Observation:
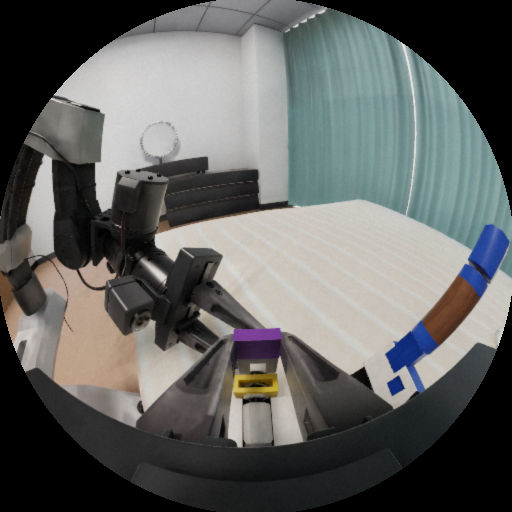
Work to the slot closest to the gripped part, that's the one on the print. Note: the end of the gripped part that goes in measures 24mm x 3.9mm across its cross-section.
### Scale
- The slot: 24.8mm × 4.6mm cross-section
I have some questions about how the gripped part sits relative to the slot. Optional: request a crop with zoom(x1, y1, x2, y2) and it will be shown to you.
zoom(220, 310, 320, 410)
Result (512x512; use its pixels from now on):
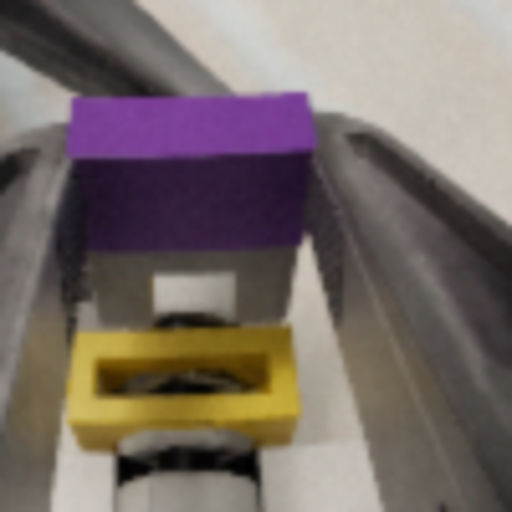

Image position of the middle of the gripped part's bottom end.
(192, 322)

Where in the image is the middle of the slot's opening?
(182, 377)

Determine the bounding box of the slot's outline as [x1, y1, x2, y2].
[94, 352, 273, 398]

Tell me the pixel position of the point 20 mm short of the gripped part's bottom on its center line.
(192, 245)

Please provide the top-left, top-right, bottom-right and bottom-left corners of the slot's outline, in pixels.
(94, 358), (269, 352), (273, 392), (94, 398)

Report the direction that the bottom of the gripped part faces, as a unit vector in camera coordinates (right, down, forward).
[0.01, 0.91, 0.42]

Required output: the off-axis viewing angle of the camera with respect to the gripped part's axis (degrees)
28°

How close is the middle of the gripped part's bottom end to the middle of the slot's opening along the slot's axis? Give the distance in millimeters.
13.8 mm

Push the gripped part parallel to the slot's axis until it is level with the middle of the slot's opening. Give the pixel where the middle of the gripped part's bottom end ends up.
(194, 356)

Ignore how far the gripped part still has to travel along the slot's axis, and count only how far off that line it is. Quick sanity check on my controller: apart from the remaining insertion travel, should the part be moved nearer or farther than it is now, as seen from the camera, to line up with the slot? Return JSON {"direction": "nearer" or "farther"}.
{"direction": "nearer"}

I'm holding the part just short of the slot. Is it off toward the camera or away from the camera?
It's off away from the camera.

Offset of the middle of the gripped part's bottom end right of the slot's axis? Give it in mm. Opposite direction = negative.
1.8

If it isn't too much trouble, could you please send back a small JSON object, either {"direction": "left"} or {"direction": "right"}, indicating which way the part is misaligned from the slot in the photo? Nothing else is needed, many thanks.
{"direction": "right"}

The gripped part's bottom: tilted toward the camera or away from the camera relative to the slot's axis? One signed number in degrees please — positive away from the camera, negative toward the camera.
-6

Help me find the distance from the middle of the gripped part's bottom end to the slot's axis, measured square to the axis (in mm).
3.8 mm

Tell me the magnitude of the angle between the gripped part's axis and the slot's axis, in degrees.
6°
